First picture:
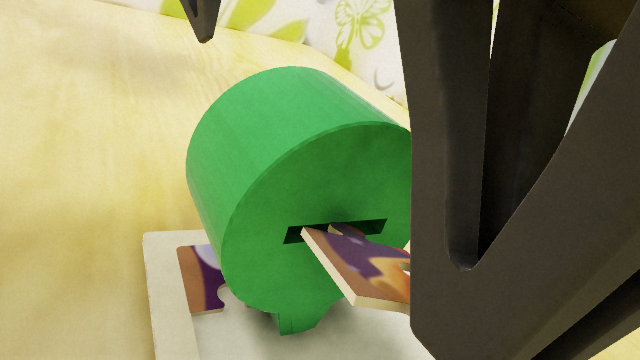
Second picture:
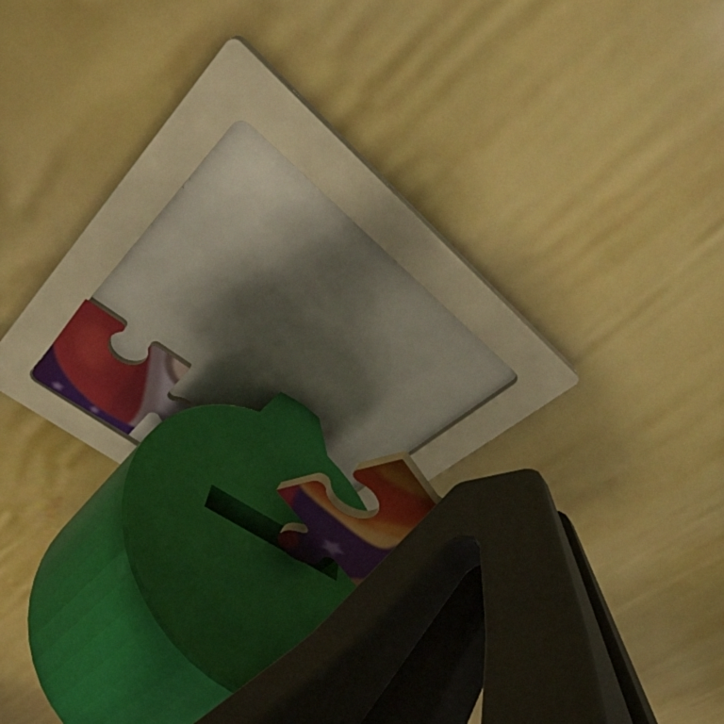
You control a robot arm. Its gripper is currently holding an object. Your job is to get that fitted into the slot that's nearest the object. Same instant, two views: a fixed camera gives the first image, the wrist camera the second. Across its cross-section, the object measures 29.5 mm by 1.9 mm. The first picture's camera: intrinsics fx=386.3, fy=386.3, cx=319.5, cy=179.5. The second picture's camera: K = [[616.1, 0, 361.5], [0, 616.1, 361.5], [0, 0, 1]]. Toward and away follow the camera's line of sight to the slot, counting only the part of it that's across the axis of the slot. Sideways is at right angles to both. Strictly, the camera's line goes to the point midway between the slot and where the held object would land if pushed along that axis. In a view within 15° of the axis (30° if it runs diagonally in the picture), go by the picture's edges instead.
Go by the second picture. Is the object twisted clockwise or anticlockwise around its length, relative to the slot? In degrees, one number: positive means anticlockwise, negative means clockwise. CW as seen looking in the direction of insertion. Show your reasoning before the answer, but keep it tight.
Across its leading end, its midline runs from (275, 534) to (295, 557)
Matched to the slot, that would run from (273, 537) to (296, 555)
So it's rolled about 11° clockwise
Answer: -11
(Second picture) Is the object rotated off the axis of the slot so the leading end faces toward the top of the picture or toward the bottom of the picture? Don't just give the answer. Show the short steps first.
Leading end at (285, 546)
30 mm back along its center line: (403, 526)
If it were straight, that would be at (384, 469)
The difference has a component of 56.1 px toward the bottom of the picture
At about 5.73 px/mm, that's 56.1 / 5.73 = 9.8 mm
Its back end leans asin(9.8 / 30) = 19° that way, so its leading end points toward the top of the picture
Answer: up
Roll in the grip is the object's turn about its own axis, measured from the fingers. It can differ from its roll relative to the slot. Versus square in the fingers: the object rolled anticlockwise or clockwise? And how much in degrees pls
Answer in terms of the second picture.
1° clockwise
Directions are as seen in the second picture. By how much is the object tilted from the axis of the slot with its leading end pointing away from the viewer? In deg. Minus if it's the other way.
7
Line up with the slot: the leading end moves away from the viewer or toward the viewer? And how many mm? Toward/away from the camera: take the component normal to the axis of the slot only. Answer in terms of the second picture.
1.4 mm away
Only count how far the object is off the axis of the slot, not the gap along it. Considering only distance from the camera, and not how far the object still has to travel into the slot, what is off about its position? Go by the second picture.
It is too close to the camera
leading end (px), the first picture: (339, 226)
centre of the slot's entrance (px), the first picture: (339, 230)
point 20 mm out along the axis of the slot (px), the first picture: (380, 282)
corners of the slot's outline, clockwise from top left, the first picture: (288, 226), (387, 218), (380, 233), (282, 244)
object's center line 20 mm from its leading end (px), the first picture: (373, 259)
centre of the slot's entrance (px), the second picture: (275, 534)
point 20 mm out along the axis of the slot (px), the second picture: (337, 484)
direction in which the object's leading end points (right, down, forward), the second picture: [-0.76, 0.29, 0.58]
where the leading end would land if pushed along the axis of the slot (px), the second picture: (281, 549)
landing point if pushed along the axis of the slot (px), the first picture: (336, 222)
